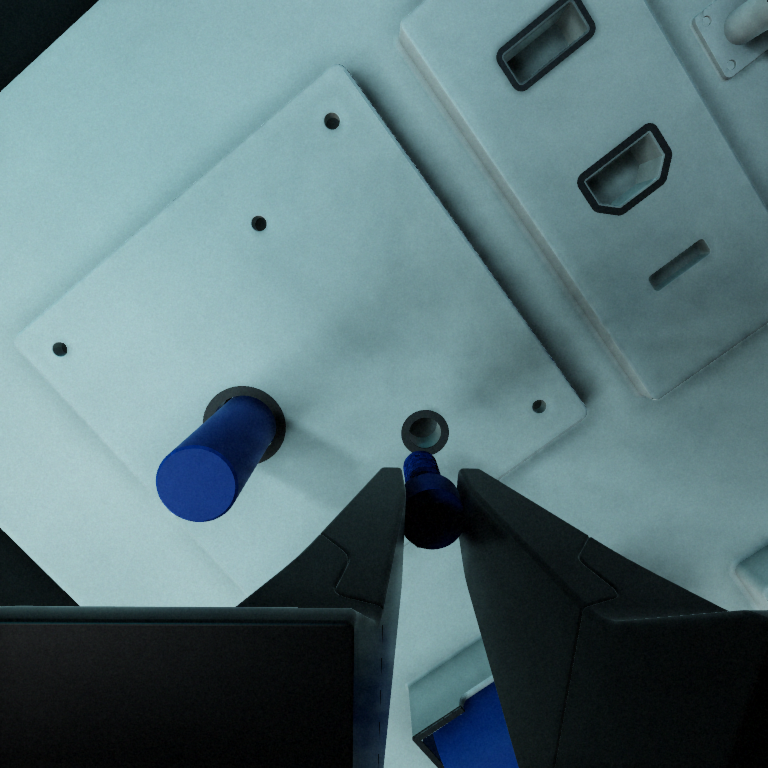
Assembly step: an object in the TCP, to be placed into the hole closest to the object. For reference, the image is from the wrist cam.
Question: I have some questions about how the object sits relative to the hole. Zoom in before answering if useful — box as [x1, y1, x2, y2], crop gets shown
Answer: [340, 410, 500, 570]
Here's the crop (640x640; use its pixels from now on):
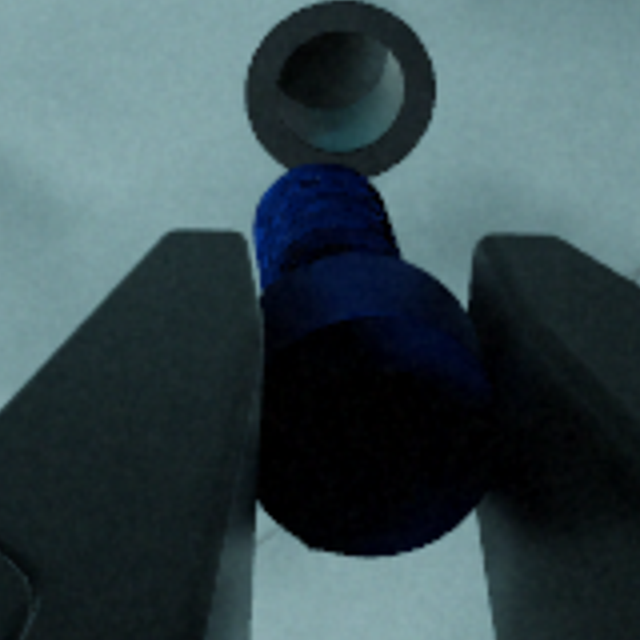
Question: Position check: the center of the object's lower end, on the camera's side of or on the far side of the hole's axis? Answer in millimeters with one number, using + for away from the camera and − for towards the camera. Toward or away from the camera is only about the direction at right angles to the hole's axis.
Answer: +1.5
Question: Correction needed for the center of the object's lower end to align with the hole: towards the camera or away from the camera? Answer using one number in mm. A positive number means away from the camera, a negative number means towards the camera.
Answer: -1.5
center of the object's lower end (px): (319, 222)
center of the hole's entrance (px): (340, 92)
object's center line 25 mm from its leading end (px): (365, 408)
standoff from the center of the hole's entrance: 18.2 mm
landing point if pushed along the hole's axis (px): (296, 127)
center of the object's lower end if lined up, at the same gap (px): (369, 183)
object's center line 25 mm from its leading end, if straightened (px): (363, 406)
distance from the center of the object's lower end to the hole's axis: 3.9 mm
